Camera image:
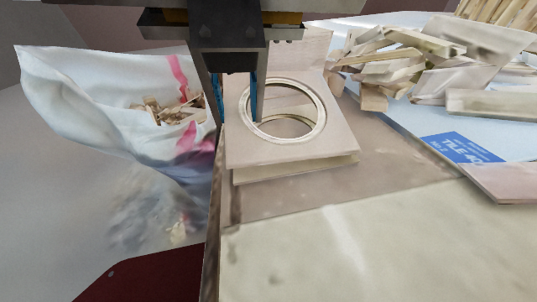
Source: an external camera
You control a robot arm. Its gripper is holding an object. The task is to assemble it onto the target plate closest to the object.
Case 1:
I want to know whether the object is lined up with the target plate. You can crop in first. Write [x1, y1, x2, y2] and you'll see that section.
[140, 40, 390, 290]
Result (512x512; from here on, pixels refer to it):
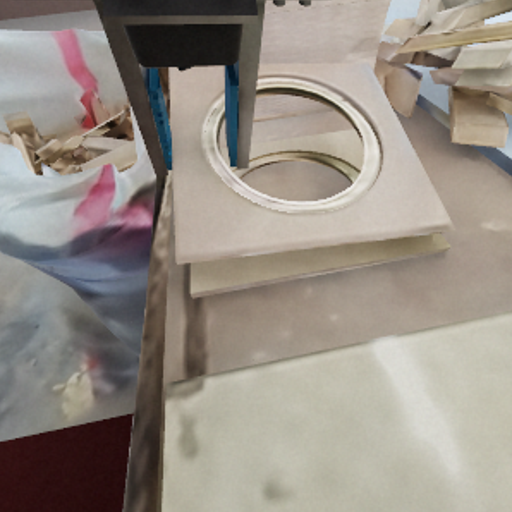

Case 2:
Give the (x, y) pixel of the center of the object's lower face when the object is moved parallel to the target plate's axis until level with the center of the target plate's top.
(292, 191)

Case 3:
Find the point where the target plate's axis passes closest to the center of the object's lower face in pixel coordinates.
(292, 142)

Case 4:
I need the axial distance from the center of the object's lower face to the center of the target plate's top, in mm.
31.5

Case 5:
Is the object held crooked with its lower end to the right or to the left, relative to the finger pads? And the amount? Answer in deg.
Unclear from this view: somewhere between 13° left and 32° right. I'd look again from closer, or from another side.

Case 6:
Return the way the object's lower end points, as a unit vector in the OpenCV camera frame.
[-0.09, 0.50, 0.86]

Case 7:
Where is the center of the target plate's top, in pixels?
(293, 190)

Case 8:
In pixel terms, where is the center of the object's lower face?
(292, 143)

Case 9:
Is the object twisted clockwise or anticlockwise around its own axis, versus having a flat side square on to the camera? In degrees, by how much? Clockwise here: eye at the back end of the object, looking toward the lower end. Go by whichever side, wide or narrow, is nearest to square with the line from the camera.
22° anticlockwise

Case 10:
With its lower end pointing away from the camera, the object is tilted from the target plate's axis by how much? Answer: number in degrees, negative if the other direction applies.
16

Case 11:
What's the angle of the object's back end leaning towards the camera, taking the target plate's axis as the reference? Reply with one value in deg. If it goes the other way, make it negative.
16

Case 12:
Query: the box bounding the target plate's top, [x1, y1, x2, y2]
[188, 128, 452, 294]

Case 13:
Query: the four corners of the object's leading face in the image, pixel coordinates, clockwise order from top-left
(168, 73), (364, 67), (449, 232), (177, 265)

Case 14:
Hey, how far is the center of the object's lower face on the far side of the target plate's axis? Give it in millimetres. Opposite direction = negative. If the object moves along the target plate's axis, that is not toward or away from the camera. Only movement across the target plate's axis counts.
-0.9

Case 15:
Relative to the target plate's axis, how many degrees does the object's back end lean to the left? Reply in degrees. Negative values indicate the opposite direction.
-10

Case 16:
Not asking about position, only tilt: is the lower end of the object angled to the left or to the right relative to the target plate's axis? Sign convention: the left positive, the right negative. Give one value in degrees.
10

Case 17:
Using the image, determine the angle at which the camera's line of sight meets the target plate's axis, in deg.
53
